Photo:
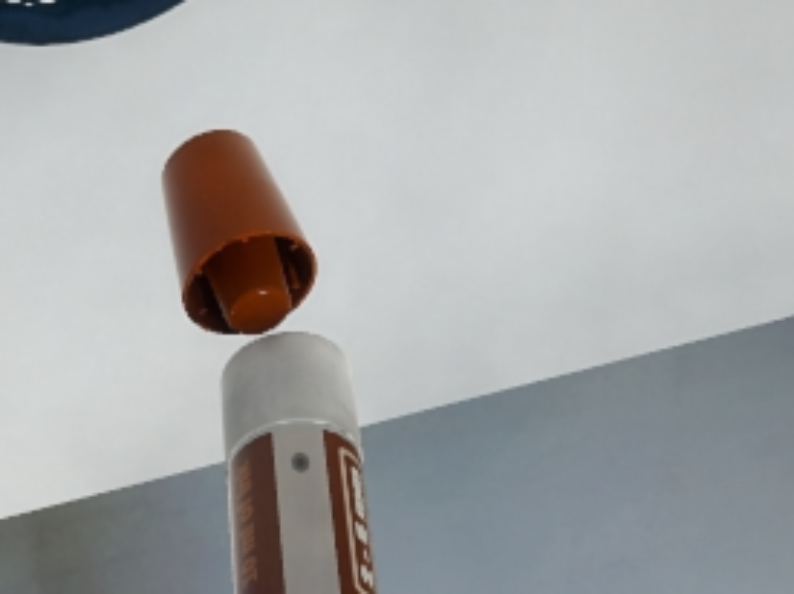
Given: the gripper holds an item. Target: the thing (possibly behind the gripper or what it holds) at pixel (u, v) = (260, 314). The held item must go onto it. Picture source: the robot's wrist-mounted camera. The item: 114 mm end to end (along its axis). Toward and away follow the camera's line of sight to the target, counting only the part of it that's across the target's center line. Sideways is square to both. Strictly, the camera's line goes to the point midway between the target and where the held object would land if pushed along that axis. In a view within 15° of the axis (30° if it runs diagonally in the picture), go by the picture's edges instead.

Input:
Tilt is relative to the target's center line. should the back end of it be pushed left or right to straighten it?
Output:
right
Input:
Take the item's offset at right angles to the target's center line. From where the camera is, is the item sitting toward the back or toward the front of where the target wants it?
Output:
back
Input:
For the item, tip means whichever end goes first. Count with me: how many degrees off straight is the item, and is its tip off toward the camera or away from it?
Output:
6.7 degrees, away from the camera.
